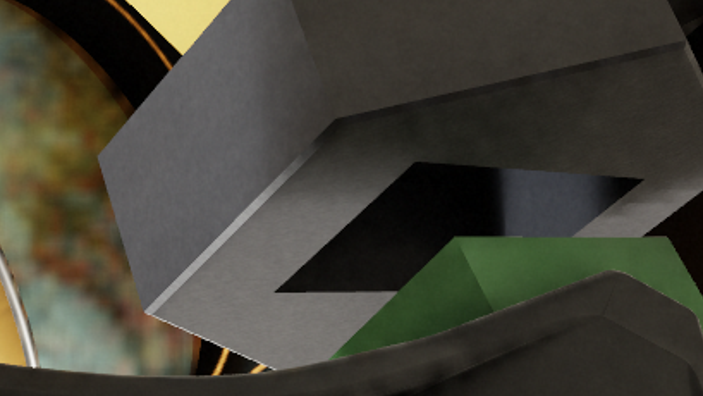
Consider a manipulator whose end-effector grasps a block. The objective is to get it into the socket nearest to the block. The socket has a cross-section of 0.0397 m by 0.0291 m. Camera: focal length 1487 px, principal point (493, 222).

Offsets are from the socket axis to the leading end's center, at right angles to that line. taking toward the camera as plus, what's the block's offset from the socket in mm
+13 mm

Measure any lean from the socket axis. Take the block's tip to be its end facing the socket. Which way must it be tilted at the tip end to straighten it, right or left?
right

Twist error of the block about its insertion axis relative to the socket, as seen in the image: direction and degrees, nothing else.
clockwise 2°
